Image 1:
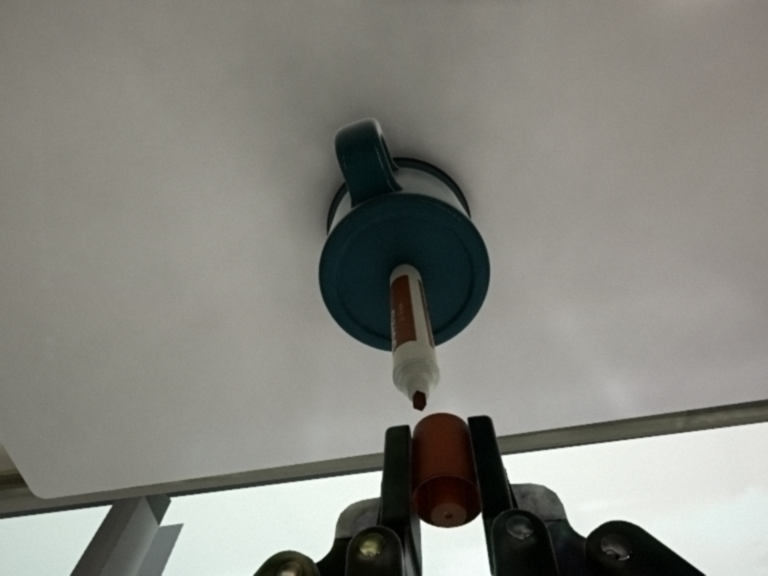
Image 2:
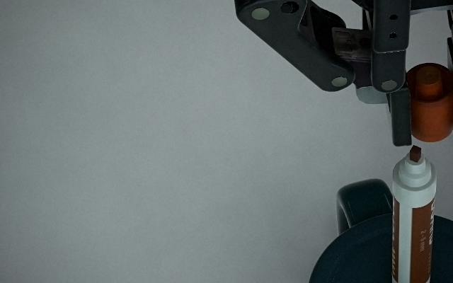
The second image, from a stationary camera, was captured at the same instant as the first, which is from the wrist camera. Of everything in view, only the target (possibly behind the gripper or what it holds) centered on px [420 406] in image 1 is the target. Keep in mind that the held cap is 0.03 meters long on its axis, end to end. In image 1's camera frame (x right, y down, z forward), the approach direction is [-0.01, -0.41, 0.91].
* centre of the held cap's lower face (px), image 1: x=441, y=435
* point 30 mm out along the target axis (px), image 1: x=427, y=472
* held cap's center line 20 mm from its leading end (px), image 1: x=445, y=485
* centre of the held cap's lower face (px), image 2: x=430, y=124
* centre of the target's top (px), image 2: x=415, y=149
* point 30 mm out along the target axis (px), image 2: x=417, y=103
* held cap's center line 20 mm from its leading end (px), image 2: x=429, y=92
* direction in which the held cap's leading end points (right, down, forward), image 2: [0.14, 0.59, 0.79]
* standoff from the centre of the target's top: 15.9 mm
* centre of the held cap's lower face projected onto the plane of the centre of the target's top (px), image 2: x=429, y=147
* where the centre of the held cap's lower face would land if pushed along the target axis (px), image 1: x=436, y=404
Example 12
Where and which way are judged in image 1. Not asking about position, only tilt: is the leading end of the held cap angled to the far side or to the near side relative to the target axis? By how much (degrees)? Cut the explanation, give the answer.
far side, 1°
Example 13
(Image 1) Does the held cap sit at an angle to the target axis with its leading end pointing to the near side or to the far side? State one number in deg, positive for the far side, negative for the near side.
1
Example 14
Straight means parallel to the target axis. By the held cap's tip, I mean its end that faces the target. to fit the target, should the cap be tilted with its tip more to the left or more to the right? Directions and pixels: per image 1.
left
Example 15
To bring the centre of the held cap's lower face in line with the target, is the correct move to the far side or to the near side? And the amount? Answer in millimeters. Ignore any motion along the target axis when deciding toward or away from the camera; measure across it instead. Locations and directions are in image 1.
far side, 0.1 mm
